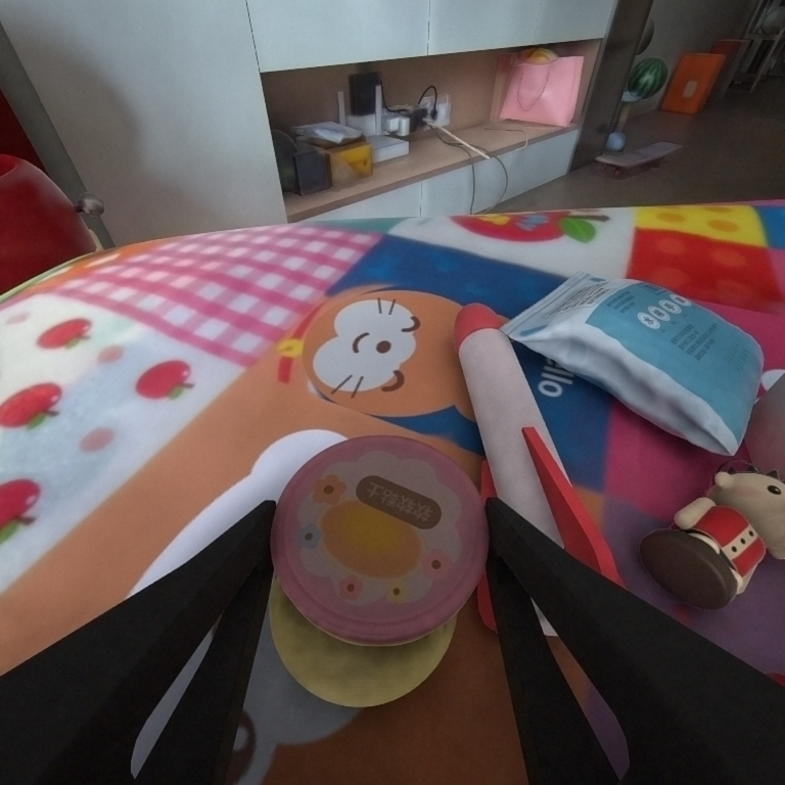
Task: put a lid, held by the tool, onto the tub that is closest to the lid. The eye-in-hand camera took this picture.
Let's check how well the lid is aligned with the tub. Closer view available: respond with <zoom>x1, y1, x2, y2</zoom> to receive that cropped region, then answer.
<zoom>60, 295, 550, 785</zoom>
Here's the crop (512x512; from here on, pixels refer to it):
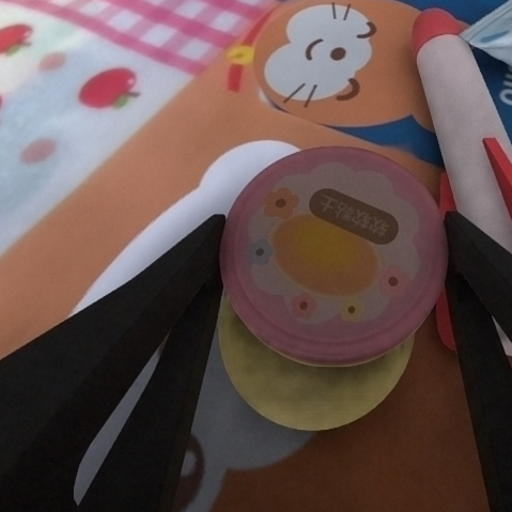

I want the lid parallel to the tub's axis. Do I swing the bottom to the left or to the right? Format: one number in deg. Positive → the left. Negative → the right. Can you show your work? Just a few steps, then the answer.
Bottom at [335, 246]
10 mm back along its center line: [334, 227]
If it were straight, that would be at [334, 228]
The difference has a component of 0.4 px to the right
At about 3.95 px/mm, that's 0.4 / 3.95 = 0.1 mm
Its top leans asin(0.1 / 10) = 1° that way, so its bottom points to the left
Final answer: -1

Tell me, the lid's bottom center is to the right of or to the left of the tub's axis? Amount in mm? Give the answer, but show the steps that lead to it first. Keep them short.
Bottom at [335, 246], tub at [318, 306]
Gap along the axis ≈ 9.8 mm
Pushed straight on, it lands at [335, 262]
Its miss has a component of 20.6 px to the right
Scale that way ≈ 3.63 px/mm
Offset = 20.6 / 3.63 = 5.7 mm
Final answer: right, 5.7 mm

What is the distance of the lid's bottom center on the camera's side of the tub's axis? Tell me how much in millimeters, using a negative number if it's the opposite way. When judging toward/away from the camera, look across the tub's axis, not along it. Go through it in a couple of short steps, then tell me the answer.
Bottom at [335, 246], tub at [318, 306]
Gap along the axis ≈ 9.8 mm
Pushed straight on, it lands at [335, 262]
Its miss has a component of 42.4 px further from the camera
Scale that way ≈ 3.68 px/mm
Offset = 42.4 / 3.68 = 11.5 mm
Final answer: -11.5
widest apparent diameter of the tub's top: 215 px
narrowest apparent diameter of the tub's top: 196 px
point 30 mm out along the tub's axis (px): [311, 256]
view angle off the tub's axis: 19°
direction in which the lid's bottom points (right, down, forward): [-0.01, 0.72, 0.69]
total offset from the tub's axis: 12.8 mm
